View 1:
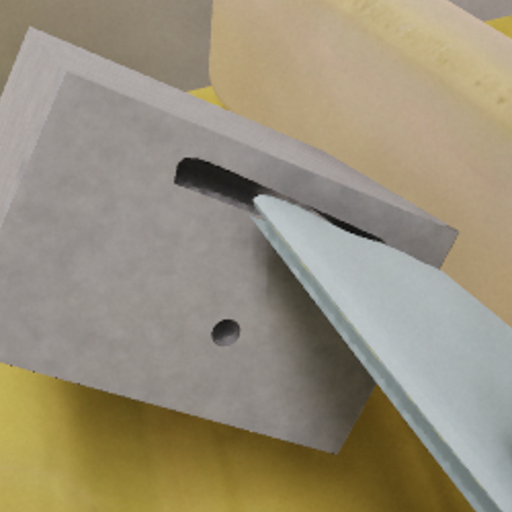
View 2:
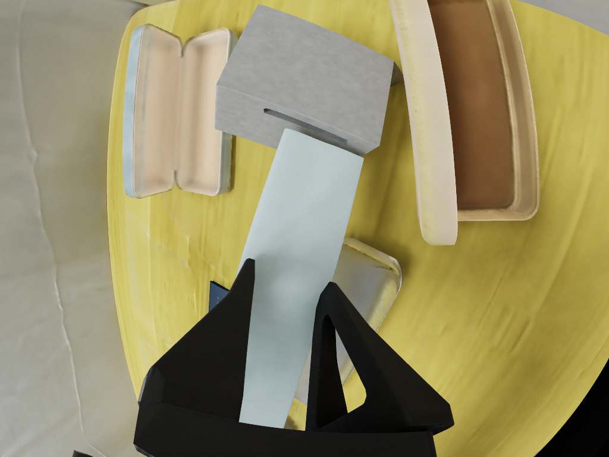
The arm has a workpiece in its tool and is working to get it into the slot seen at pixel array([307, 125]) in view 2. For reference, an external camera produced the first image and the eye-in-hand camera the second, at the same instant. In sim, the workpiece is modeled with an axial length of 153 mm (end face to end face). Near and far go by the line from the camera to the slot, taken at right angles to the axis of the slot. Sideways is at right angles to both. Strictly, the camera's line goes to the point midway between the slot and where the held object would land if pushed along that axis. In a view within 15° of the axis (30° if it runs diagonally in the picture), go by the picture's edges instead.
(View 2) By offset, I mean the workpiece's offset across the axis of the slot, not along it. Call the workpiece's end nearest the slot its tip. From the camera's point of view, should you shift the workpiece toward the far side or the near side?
The near side

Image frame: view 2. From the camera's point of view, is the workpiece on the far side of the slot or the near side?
The far side

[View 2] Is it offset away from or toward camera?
Away

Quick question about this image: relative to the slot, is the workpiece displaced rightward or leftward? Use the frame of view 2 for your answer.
It's displaced rightward.

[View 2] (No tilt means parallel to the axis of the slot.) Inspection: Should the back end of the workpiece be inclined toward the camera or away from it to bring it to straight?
The back end should be inclined 4° toward the camera.

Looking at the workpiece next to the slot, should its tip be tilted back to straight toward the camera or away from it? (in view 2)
Its tip should be tilted back away from the camera.
